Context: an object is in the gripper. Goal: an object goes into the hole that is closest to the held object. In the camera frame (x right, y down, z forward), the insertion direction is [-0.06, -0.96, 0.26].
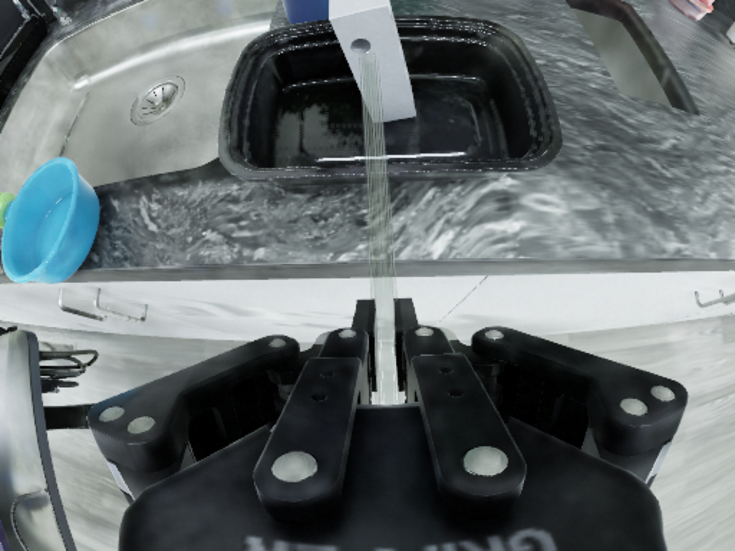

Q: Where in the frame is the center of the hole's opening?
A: (360, 46)
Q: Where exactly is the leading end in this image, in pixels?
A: (368, 56)
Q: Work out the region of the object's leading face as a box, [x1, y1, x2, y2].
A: [359, 50, 377, 63]
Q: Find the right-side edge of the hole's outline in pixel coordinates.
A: (371, 45)
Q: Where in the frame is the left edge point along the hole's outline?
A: (350, 47)
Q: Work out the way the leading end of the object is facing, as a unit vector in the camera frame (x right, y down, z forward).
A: [-0.04, -0.96, 0.28]
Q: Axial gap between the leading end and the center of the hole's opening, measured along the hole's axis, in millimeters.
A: 14 mm
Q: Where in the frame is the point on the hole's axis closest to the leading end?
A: (361, 59)
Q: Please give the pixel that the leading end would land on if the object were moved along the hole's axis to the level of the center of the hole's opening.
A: (367, 43)
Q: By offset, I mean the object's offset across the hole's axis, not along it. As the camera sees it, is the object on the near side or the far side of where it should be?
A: the near side
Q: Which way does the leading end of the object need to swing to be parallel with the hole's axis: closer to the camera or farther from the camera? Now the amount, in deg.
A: Closer, 1°
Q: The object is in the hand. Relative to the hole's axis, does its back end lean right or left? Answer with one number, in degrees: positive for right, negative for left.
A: -1
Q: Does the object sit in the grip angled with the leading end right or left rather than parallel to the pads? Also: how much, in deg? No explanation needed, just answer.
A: Left, 1°
